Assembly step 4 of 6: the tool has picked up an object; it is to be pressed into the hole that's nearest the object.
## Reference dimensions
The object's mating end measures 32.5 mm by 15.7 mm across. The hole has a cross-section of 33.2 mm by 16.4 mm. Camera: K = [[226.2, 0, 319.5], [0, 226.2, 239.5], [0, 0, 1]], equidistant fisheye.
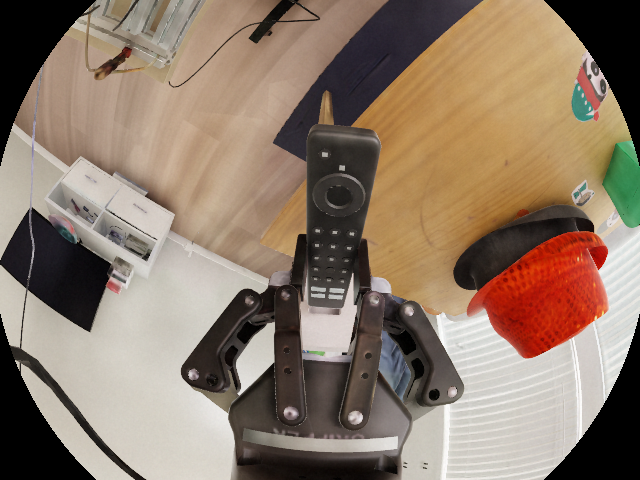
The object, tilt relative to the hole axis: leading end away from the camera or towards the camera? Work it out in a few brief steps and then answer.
If it were straight, the object would be seen about 21° from end-on
It's seen about 29° from end-on
Its tail end leans 29 - 21 = 8° away from the camera, so its leading end points towards the camera
Answer: towards

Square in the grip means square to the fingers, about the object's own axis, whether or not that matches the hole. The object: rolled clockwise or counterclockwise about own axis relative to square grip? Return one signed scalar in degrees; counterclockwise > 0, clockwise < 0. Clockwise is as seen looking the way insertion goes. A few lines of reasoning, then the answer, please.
Across its leading end, its midline runs from (309, 300) to (342, 302)
Square in the fingers, that would run from (309, 300) to (342, 302)
So it's rolled about 0°
Answer: 0

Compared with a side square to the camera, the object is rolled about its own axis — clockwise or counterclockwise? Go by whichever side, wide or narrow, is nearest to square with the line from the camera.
counterclockwise

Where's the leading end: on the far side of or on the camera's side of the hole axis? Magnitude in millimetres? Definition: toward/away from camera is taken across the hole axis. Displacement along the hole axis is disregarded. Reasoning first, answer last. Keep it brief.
Leading end at (325, 301), hole at (325, 306)
Gap along the axis ≈ 26.8 mm
Pushed straight in, it lands at (324, 310)
Its miss has a component of 4.2 px towards the camera
Scale that way ≈ 0.92 px/mm
Offset = 4.2 / 0.92 = 4.6 mm
Answer: 4.6 mm to the camera's side

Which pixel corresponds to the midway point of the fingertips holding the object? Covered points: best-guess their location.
(332, 244)

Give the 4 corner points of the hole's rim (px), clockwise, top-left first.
(309, 298), (341, 300), (341, 315), (308, 313)

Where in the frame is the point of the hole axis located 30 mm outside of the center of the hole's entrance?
(326, 295)

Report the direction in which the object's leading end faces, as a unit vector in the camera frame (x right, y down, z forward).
[-0.04, 0.69, 0.72]

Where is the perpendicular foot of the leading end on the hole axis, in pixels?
(326, 297)
